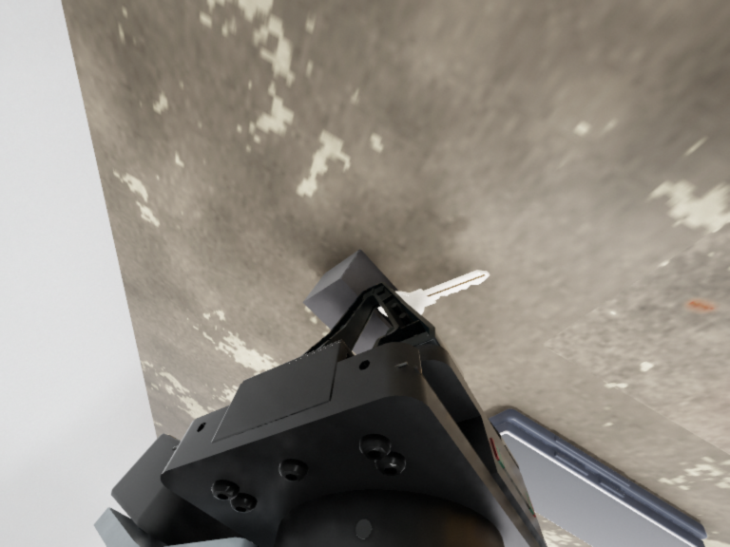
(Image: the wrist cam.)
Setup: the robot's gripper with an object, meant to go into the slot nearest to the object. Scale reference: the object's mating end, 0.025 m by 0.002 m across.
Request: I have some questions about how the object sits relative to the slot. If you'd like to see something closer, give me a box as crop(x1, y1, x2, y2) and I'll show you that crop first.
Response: crop(280, 220, 520, 460)
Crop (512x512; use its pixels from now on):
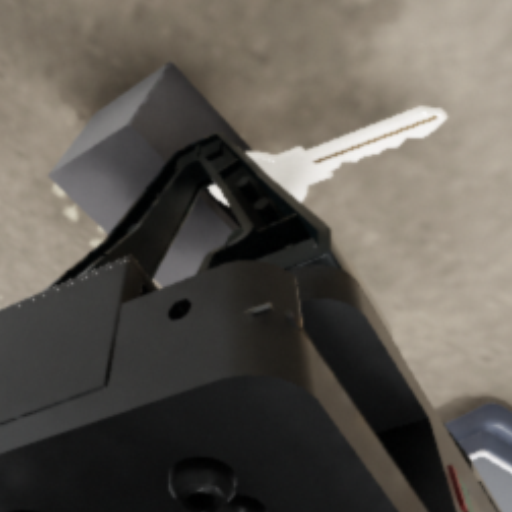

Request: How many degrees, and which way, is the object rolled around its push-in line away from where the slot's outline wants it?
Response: 17° counterclockwise.

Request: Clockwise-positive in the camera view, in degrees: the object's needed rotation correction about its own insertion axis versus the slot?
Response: 17°

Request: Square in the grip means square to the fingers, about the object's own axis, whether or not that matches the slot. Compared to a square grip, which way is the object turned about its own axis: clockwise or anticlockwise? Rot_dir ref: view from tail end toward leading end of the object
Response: anticlockwise

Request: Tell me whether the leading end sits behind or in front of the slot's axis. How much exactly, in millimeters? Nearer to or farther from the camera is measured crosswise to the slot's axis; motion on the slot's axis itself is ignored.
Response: 6.9 mm in front

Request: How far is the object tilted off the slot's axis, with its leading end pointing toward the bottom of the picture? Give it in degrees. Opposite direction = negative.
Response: -3

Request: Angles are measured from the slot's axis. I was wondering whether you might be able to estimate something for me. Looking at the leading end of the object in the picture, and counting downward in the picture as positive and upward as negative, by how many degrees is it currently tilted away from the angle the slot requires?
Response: -3°

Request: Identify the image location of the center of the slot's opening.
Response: [222, 199]

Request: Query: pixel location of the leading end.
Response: [219, 198]

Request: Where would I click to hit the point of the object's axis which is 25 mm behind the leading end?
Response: [297, 168]

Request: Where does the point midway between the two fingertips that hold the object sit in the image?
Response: [228, 197]

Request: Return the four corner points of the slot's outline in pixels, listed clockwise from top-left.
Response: [190, 155], [258, 227], [253, 241], [183, 169]

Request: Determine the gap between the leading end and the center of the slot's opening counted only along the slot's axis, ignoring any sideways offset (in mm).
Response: 4.7

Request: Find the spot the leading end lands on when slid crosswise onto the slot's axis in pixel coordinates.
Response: [235, 193]

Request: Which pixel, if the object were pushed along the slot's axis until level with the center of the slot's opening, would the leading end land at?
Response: [206, 204]

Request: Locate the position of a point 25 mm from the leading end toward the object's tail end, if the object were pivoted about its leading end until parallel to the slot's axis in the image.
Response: [294, 162]

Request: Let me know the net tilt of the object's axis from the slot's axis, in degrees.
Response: 3
